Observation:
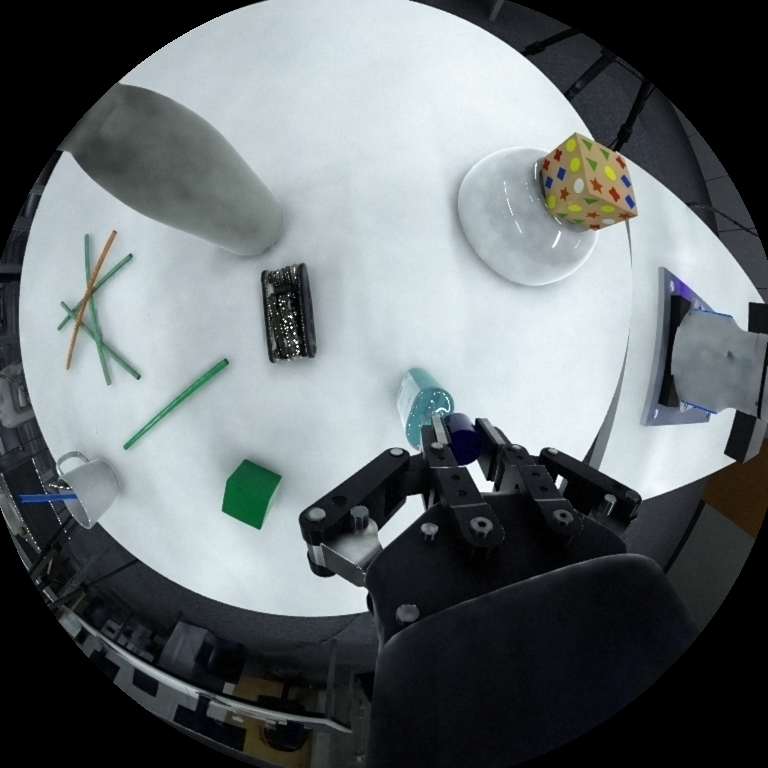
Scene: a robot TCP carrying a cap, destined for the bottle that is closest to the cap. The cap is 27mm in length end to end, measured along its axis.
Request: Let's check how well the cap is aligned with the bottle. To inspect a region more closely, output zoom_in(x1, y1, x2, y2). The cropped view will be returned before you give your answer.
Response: zoom_in(400, 370, 500, 470)
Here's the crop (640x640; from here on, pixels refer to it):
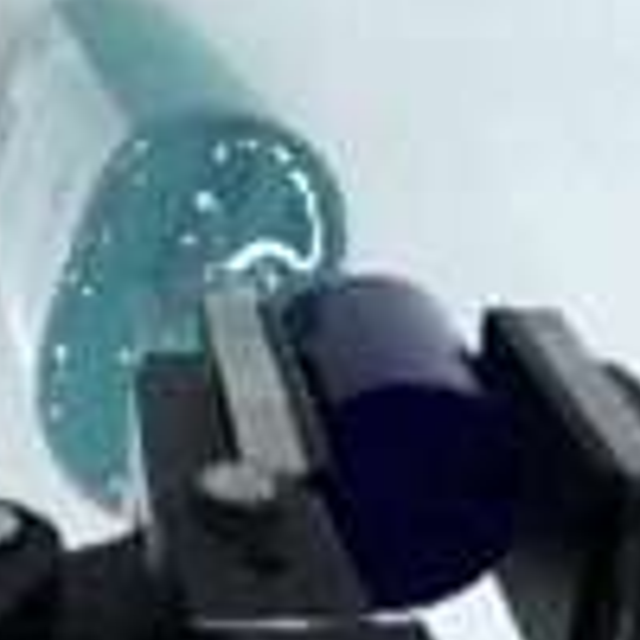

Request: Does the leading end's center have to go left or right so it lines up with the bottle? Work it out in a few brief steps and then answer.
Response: Leading end at (357, 375), bottle at (199, 338)
Gap along the axis ≈ 20.3 mm
Pushed straight on, it lands at (307, 306)
Its miss has a component of 106.3 px right
Scale that way ≈ 8.87 px/mm
Offset = 106.3 / 8.87 = 12.0 mm
Final answer: left

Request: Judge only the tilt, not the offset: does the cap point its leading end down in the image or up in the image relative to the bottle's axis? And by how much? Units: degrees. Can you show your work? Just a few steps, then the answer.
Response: Leading end at (357, 375)
20 mm back along its center line: (390, 468)
If it were straight, that would be at (417, 457)
The difference has a component of 10.3 px down in the image
At about 10.24 px/mm, that's 10.3 / 10.24 = 1.0 mm
Its back end leans asin(1.0 / 20) = 3° that way, so its leading end points up in the image
Final answer: up, 3°

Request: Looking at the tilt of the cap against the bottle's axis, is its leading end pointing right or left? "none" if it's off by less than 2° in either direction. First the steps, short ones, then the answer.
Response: Leading end at (357, 375)
20 mm back along its center line: (390, 468)
If it were straight, that would be at (417, 457)
The difference has a component of 25.7 px left
At about 10.6 px/mm, that's 25.7 / 10.6 = 2.4 mm
Its back end leans asin(2.4 / 20) = 7° that way, so its leading end points right
Final answer: right

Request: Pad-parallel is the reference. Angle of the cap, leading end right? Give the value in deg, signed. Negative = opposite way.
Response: 2

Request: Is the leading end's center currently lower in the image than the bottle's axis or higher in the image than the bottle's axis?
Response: higher

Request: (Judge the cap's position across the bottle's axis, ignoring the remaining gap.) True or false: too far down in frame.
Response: False

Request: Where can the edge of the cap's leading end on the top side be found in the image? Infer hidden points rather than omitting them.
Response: (367, 271)

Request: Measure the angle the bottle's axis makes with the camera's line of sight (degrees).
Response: 24°

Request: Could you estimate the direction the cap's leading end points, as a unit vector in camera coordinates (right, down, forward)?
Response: [0.09, -0.27, 0.96]

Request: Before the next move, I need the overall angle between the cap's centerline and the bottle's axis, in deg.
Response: 8°
